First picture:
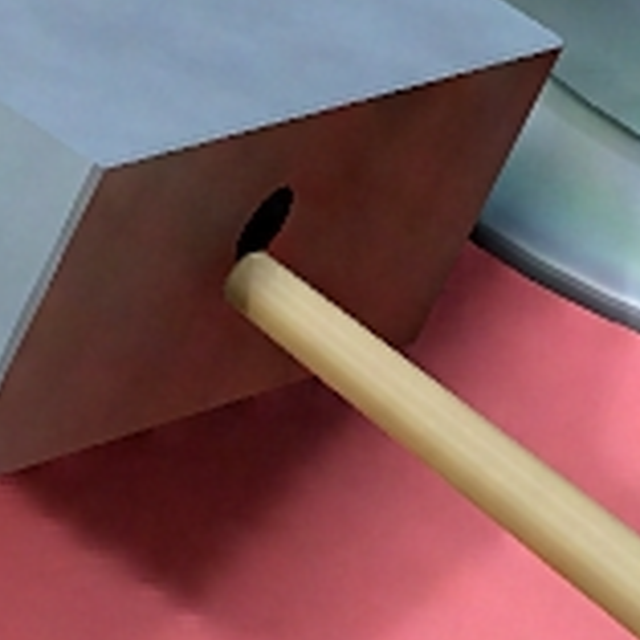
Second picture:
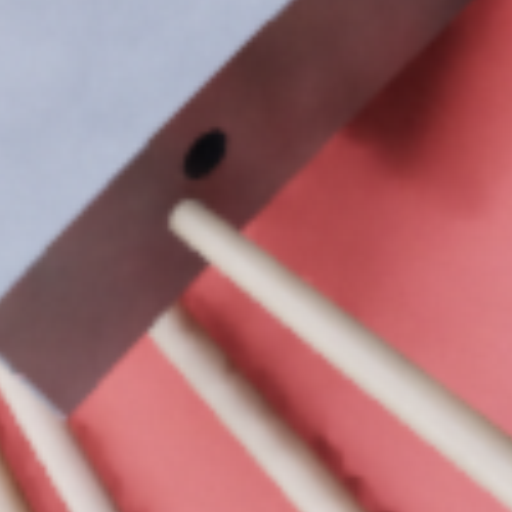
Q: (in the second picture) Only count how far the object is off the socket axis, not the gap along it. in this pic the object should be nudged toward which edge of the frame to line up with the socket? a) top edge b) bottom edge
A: a
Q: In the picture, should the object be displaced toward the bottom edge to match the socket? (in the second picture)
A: No
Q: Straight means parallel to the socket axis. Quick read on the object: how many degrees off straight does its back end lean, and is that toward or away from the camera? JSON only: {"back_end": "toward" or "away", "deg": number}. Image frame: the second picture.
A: {"back_end": "away", "deg": 6}
